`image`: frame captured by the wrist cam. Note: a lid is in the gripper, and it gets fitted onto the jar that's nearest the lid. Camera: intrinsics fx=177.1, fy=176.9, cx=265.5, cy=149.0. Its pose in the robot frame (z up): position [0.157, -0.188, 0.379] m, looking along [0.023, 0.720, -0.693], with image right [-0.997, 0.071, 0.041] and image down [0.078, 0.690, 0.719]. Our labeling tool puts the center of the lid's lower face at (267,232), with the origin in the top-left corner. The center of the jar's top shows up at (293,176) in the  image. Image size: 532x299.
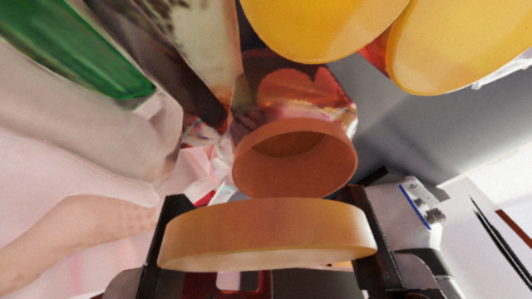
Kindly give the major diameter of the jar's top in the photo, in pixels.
127

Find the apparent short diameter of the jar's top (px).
74

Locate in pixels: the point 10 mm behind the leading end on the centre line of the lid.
(268,259)

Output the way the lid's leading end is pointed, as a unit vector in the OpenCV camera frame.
[-0.06, -0.80, 0.60]

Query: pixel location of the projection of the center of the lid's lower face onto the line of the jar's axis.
(304,237)

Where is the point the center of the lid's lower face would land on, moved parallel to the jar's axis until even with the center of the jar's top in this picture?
(264,168)

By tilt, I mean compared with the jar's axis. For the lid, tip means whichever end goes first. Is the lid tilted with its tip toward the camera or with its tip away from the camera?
It's tilted 7° with its tip toward the camera.

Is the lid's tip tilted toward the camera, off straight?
Yes.

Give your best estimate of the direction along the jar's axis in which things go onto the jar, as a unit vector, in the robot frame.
[0.00, 0.00, -1.00]

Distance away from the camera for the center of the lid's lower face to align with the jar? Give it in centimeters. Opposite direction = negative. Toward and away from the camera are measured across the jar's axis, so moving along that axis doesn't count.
1.02

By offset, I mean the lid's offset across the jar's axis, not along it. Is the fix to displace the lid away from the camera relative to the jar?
Yes

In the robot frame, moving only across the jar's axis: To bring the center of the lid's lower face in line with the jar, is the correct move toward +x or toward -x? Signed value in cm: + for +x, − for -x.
-1.71

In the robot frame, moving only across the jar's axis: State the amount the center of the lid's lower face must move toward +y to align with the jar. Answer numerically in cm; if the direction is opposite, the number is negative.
0.93

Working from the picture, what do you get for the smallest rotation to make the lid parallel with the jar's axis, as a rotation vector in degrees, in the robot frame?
[7, 0, 0]
